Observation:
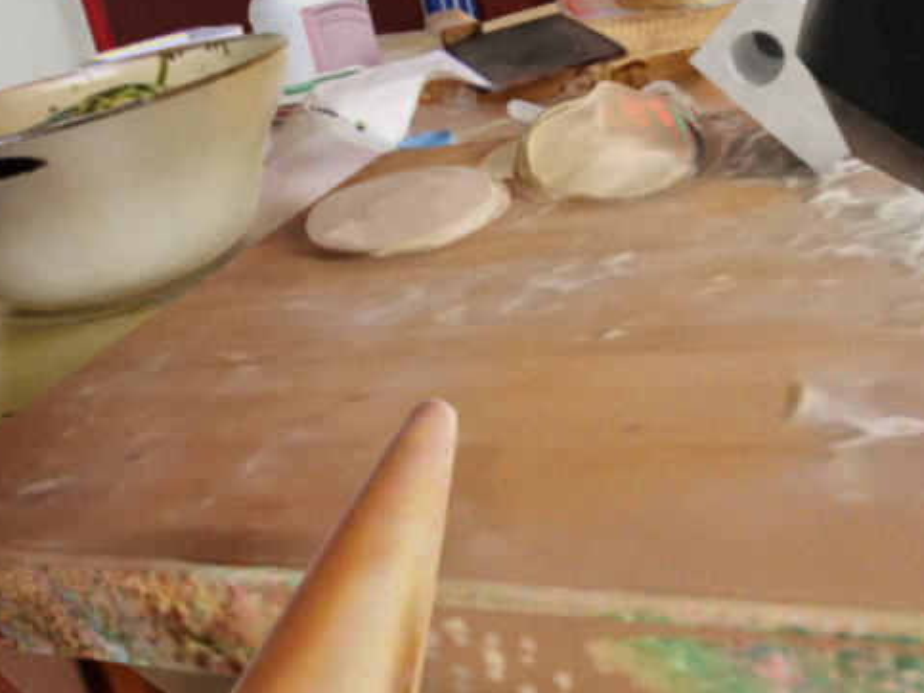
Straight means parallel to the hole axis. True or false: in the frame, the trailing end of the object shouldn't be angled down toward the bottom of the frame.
True
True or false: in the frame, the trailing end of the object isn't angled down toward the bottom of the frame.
False
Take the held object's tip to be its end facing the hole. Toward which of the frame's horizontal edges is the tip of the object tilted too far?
Toward the top edge
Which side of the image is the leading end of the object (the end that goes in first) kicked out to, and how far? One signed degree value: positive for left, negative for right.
12°
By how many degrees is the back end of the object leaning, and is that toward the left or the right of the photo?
12°, toward the right.
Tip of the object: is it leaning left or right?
Left.
